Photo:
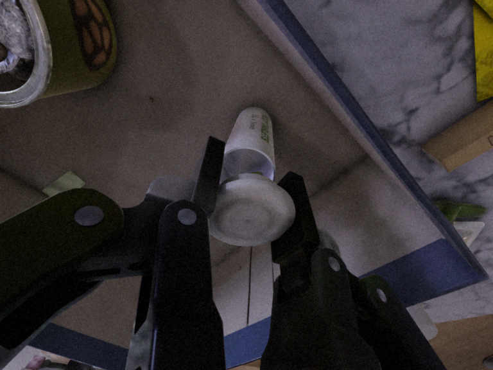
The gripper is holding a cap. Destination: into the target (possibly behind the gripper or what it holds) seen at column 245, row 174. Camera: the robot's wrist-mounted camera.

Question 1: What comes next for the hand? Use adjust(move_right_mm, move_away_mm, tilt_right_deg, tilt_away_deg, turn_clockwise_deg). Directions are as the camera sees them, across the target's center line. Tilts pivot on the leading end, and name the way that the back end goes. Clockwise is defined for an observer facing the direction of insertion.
adjust(-2.7, 0.7, -7, -7, 0)
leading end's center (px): (247, 199)
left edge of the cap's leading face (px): (214, 197)
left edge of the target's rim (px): (217, 170)
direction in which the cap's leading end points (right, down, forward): [-0.02, -0.64, 0.77]
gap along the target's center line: 21 mm
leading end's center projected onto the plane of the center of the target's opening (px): (251, 174)
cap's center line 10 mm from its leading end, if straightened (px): (245, 215)
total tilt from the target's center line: 9 deg
